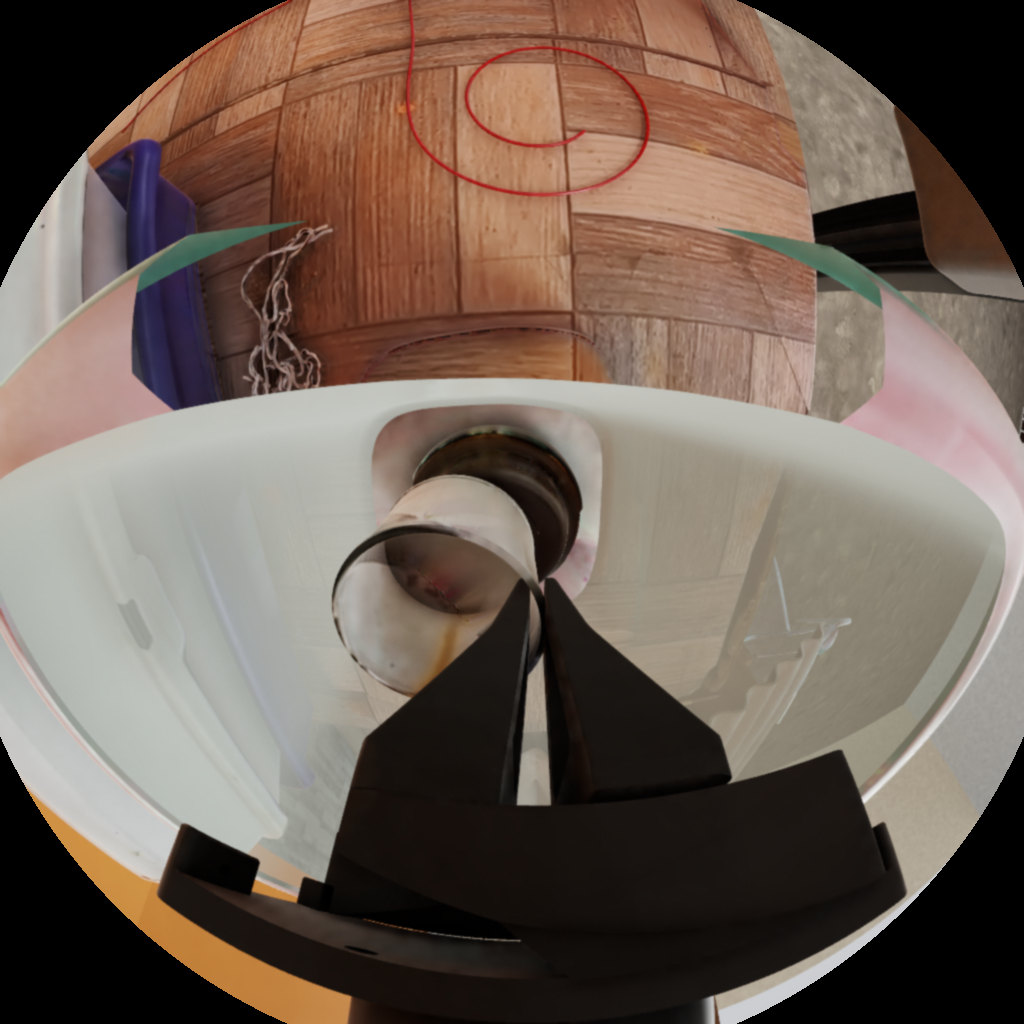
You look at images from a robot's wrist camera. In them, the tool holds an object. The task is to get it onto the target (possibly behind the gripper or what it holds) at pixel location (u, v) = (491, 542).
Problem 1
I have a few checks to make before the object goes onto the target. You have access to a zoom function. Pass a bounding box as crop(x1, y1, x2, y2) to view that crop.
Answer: crop(280, 410, 570, 700)
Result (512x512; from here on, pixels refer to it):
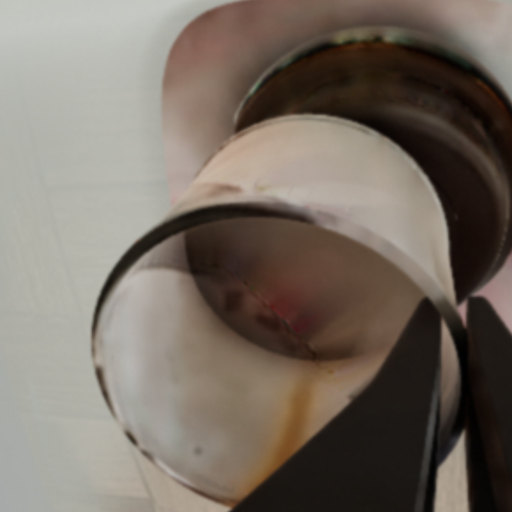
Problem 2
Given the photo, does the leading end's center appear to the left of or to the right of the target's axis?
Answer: Left
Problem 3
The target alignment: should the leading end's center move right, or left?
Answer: Right
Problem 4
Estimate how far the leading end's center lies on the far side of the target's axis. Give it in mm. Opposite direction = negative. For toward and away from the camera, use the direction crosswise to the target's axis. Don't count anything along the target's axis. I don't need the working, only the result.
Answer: 3
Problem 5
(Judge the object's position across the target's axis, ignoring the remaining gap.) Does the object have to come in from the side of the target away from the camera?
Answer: Yes
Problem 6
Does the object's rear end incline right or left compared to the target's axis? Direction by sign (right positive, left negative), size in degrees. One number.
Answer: -1
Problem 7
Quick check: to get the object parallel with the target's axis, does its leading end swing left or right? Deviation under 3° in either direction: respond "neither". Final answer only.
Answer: neither
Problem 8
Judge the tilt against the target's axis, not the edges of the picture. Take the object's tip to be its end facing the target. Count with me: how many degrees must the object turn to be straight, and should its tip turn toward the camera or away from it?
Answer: 5 degrees, toward the camera.
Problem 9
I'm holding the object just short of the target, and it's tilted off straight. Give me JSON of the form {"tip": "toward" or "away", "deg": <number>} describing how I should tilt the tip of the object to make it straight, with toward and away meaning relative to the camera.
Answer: {"tip": "toward", "deg": 5}
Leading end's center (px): [312, 247]
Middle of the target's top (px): [373, 234]
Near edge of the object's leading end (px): [329, 115]
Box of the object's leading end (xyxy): [182, 114, 448, 359]
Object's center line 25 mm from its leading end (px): [298, 299]
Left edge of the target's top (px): [275, 220]
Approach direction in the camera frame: [-0.02, -0.41, 0.91]
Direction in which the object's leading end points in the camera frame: [-0.02, -0.33, 0.94]
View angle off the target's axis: 29°
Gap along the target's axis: 5 mm
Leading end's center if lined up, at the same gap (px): [373, 245]
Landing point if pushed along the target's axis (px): [315, 236]
